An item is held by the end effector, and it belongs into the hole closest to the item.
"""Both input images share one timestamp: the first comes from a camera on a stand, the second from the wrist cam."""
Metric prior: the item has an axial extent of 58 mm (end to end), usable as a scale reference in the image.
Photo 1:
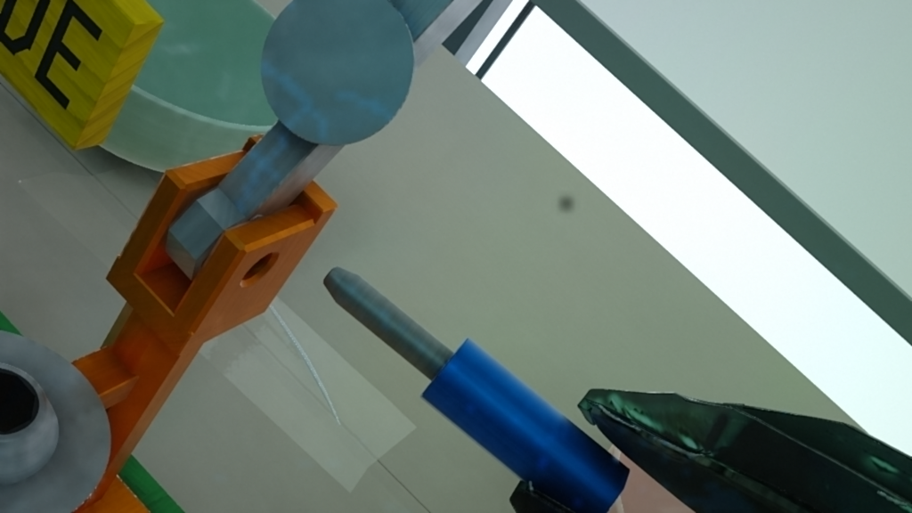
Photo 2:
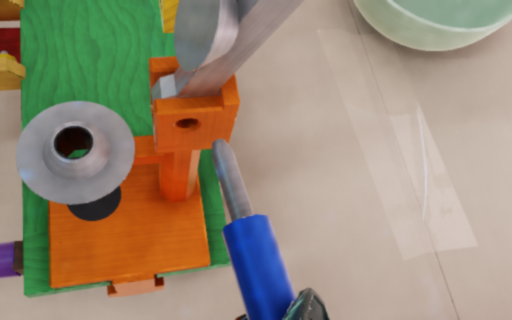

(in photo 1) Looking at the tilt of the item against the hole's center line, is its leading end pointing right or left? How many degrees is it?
left, 7°
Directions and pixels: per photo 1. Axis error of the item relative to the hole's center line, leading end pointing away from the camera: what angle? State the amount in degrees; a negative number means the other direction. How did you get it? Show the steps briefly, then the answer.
If it were straight, the item would be seen about 77° from end-on
It's seen about 81° from end-on
Its back end leans 81 - 77 = 4° away from the camera, so its leading end points toward the camera
Final answer: -4
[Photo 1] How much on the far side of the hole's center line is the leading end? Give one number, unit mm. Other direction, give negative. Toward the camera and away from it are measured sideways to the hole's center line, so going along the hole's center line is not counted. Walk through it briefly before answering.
Photo 1: leading end at (329, 273), hole at (259, 268)
Photo 2: leading end at (218, 141), hole at (187, 124)
Let g be the gap along the axis, d the offset away from photo 1's camera, and s the offset to the right in photo 1
s ≈ 7.5 mm
In photo 1 it looks 8.3 mm out along the axis: 0.96 g + 0.27 d - 0.01 s = 8.3
In photo 2 it looks 7.7 mm across the axis (right is positive): 0.71 d + 0.7 s = 7.7
Solving: g = 7.8 mm, d = 3.5 mm
Final answer: +3.5
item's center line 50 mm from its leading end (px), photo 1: (565, 467)
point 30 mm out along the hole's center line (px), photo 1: (387, 402)
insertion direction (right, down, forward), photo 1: [-0.70, -0.70, 0.14]
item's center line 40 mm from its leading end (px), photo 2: (263, 282)
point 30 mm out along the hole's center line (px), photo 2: (202, 226)
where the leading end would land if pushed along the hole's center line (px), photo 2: (214, 116)
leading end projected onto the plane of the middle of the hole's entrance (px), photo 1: (297, 241)
